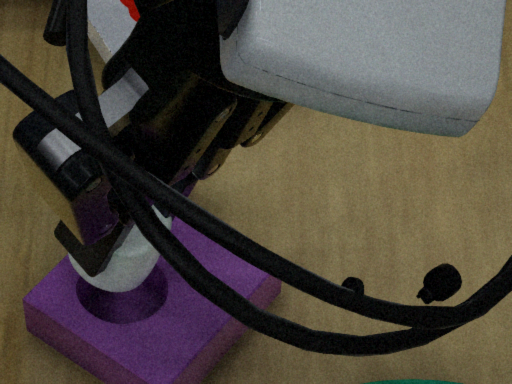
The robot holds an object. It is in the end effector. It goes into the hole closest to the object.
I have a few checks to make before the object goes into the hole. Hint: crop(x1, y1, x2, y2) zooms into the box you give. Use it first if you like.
crop(30, 164, 250, 384)
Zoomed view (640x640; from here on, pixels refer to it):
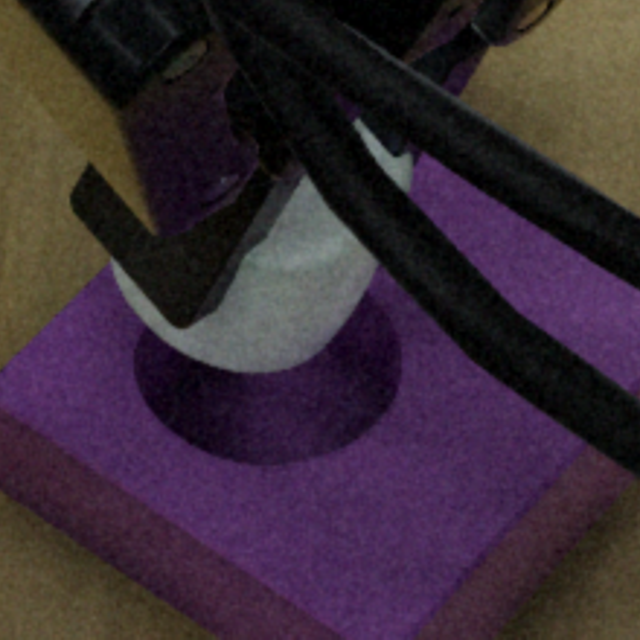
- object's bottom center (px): (222, 284)
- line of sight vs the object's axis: 36°
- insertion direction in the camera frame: [-0.03, 0.61, 0.79]
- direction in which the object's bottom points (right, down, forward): [-0.38, 0.54, 0.76]
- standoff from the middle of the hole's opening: 6.4 mm
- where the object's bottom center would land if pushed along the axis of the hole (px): (224, 314)
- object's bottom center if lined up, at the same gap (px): (266, 332)
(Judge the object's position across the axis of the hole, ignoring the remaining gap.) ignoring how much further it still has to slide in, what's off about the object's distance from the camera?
it's too far
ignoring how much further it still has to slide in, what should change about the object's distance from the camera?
make it closer
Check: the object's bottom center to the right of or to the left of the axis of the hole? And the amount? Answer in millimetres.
left, 4.9 mm
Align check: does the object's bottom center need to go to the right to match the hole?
yes
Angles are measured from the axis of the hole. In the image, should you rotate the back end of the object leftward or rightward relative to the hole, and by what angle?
Leftward, 20°
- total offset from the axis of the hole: 9.0 mm
